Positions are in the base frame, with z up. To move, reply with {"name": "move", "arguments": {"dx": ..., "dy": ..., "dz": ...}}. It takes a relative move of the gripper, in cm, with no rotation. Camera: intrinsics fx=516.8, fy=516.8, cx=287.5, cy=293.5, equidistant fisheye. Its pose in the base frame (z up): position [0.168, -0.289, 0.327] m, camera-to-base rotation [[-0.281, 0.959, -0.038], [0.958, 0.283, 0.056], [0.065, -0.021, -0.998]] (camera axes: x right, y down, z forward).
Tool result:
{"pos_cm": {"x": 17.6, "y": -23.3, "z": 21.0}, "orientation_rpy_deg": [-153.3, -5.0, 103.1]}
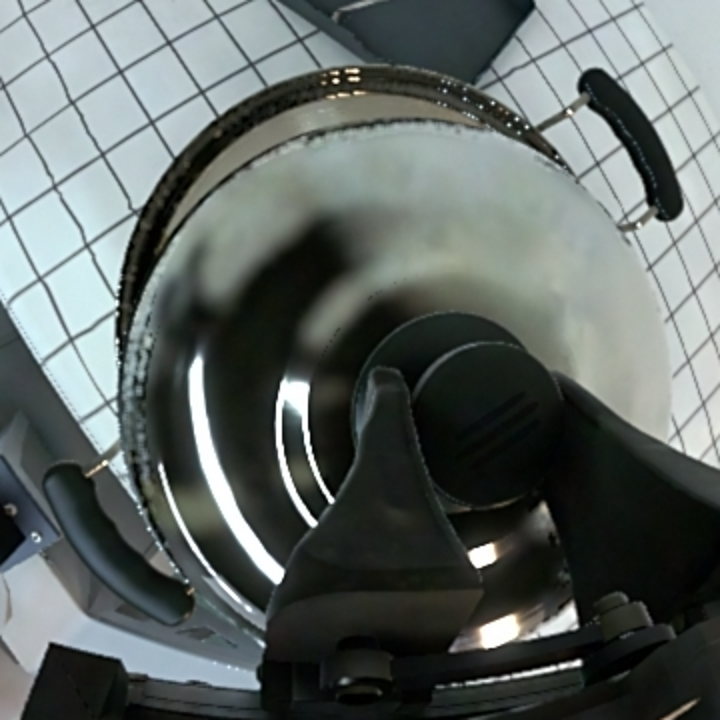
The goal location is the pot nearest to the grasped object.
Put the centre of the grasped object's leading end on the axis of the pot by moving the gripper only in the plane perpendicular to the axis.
{"name": "move", "arguments": {"dx": -2.4, "dy": -0.6, "dz": 0.0}}
